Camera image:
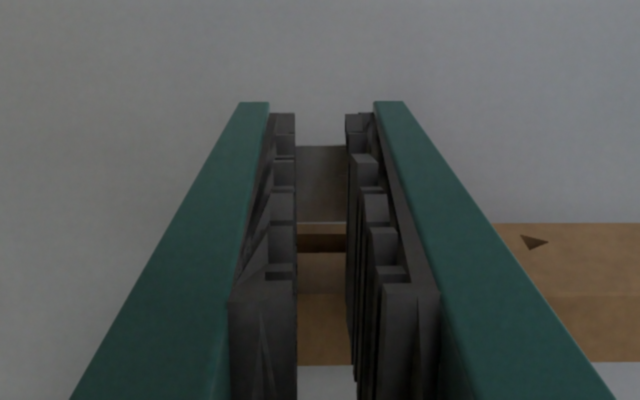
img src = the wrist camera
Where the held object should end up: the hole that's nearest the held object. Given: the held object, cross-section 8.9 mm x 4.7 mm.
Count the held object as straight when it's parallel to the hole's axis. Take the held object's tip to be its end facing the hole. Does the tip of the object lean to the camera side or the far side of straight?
It leans to the far side, by 9°.

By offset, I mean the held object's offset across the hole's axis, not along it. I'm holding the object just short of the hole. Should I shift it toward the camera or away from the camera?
I should shift it away from the camera.

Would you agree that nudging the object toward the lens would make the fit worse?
Yes
